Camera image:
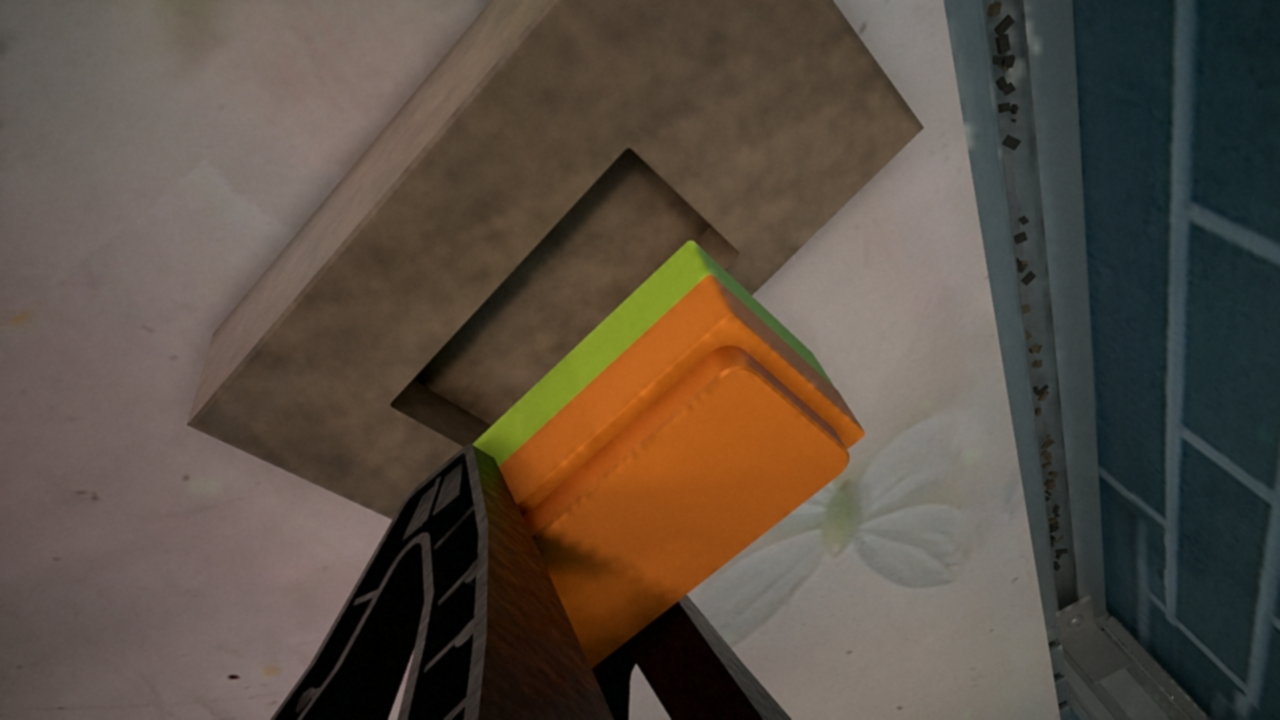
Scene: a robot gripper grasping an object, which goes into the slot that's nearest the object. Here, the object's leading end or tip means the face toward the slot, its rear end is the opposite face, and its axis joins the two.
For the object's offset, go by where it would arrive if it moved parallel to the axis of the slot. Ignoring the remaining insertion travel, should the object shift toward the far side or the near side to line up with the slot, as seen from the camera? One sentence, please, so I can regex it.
It should shift toward the near side.
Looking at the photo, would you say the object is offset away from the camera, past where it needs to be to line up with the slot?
Yes
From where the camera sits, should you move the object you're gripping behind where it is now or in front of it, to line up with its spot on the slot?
In front
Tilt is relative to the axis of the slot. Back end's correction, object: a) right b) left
a
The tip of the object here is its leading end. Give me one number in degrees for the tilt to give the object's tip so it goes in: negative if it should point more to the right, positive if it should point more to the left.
+5.0°
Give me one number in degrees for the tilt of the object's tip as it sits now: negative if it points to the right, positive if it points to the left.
-5.0°
